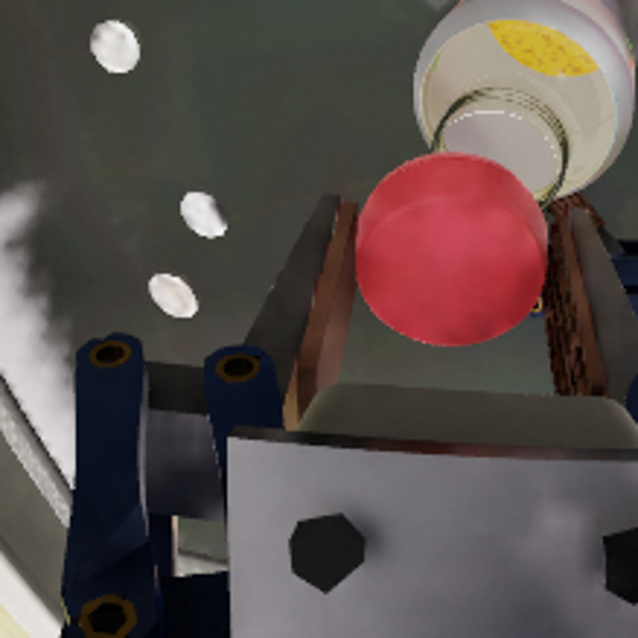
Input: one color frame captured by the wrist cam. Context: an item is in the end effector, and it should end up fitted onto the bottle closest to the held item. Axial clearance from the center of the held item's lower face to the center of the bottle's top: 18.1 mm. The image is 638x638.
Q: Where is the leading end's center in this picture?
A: x=452, y=227

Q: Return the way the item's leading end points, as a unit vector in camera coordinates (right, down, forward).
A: [0.05, -0.53, 0.84]

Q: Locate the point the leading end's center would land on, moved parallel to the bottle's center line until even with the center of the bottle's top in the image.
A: x=471, y=185

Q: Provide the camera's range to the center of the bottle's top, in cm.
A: 18.0 cm

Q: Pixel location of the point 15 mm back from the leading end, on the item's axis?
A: x=451, y=268

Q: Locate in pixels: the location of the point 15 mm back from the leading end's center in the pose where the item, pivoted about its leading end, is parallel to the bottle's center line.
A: x=433, y=268

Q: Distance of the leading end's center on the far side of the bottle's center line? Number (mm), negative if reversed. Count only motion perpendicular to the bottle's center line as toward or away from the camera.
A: 7

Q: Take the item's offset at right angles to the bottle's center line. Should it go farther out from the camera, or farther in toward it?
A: Farther in toward the camera, 7 mm.

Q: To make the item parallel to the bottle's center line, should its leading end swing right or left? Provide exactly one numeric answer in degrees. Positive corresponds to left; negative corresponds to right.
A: -12

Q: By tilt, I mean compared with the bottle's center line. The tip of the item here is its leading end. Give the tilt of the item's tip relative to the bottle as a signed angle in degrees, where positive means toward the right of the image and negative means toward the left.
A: -12°

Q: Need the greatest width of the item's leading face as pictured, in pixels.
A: 176 px

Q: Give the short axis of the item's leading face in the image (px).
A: 148 px

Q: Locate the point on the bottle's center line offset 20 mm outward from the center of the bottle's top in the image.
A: x=475, y=214

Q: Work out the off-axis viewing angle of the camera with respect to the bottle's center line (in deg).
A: 31°

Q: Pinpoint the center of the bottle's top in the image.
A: x=494, y=167
